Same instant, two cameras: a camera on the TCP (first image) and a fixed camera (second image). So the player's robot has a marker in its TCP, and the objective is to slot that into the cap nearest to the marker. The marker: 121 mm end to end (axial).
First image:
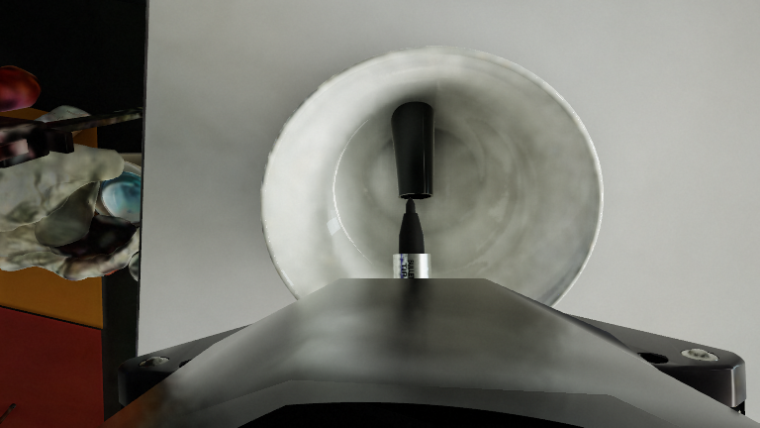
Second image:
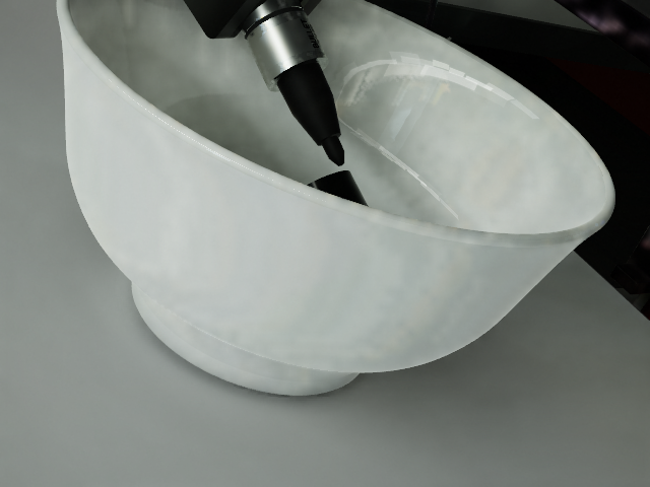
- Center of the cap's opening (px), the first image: [415, 196]
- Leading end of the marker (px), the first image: [410, 197]
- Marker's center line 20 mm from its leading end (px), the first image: [411, 245]
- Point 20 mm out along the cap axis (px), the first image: [417, 242]
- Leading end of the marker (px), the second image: [341, 165]
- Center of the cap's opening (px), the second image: [319, 186]
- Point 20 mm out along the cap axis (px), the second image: [284, 109]
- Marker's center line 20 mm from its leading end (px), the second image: [305, 89]
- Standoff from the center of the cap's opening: 1.7 mm
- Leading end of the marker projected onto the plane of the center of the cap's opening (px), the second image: [344, 172]
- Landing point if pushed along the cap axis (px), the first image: [410, 193]

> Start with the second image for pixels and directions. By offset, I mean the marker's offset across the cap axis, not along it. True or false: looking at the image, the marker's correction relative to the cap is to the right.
False

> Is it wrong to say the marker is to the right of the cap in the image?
No

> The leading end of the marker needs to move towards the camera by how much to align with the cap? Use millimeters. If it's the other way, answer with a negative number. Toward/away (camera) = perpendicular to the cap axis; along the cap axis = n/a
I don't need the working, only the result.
-1.9

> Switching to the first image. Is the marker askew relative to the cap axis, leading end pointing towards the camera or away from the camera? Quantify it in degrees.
0.3° towards
